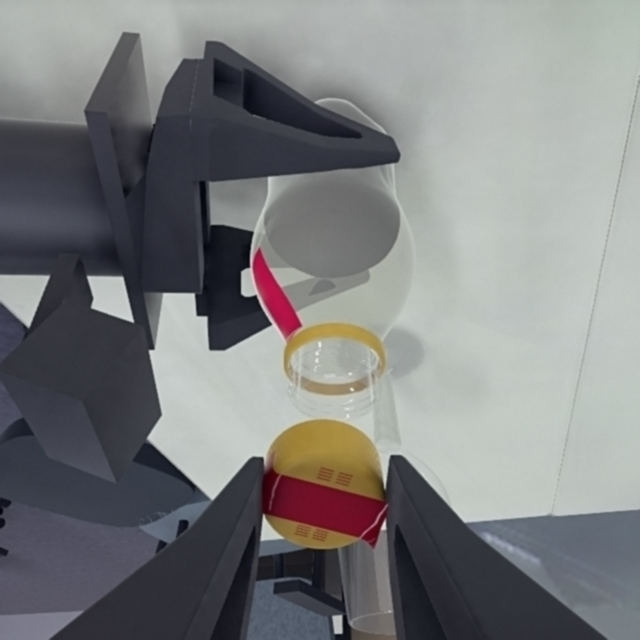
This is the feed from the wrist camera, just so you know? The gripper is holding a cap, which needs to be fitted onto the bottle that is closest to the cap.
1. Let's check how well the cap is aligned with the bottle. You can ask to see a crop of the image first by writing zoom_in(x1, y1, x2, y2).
zoom_in(160, 300, 440, 580)
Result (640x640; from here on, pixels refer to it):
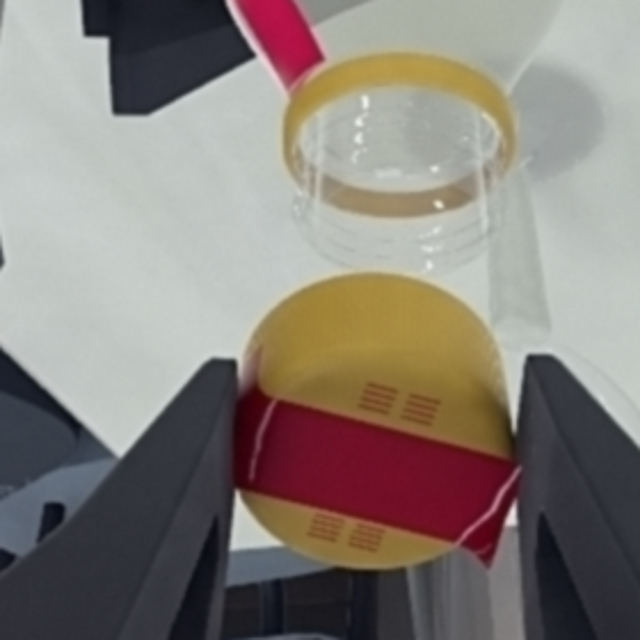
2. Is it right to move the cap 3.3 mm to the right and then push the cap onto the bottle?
Not yet. Swing the cap's rear end 24.9° away from the viewer, pivoting on its leading end. Then make that move, and slide it straight on.
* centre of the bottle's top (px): [400, 229]
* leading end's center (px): [372, 384]
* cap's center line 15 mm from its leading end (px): [371, 485]
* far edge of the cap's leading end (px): [373, 487]
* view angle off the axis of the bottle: 56.6°
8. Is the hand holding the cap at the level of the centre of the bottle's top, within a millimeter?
no
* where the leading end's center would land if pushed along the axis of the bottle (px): [374, 230]
